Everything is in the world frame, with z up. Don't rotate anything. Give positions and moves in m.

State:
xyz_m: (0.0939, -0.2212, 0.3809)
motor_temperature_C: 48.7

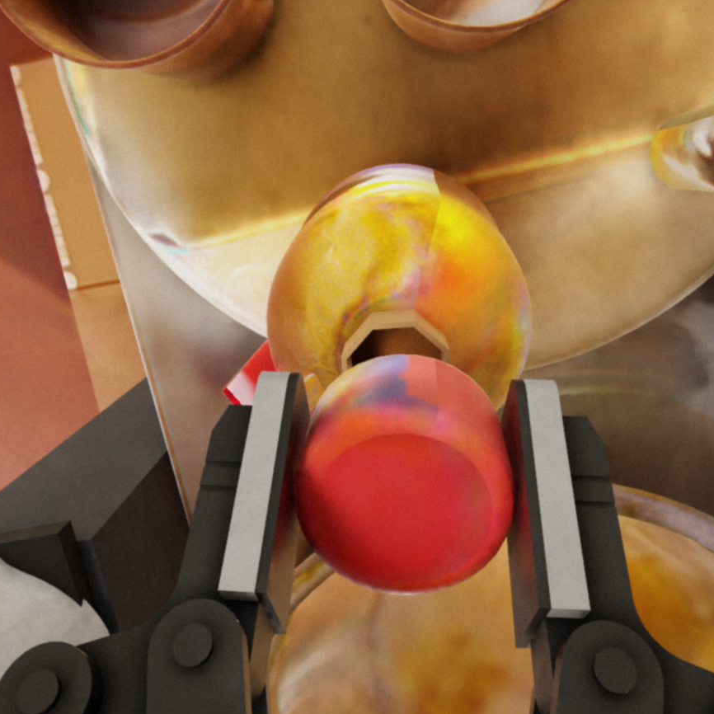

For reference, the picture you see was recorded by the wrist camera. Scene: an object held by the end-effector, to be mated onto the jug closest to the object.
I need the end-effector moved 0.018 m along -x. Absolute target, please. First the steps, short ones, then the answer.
Now at (0.0939, -0.2212, 0.3809)
Move by (-0.0180, 0.0000, 0.0000)
x: 0.0939 - 0.0180 = 0.0759
y: -0.2212 + 0.0000 = -0.2212
z: 0.3809 + 0.0000 = 0.3809
=> (0.0759, -0.2212, 0.3809)
